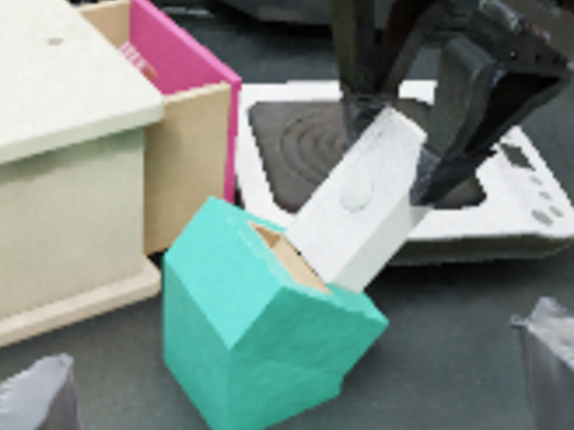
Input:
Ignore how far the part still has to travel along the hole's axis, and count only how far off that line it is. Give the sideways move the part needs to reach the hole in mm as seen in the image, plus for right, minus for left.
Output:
-11.6 mm
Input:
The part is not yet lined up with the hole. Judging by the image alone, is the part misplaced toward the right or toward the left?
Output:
Toward the right
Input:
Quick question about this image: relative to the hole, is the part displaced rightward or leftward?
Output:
It's displaced rightward.
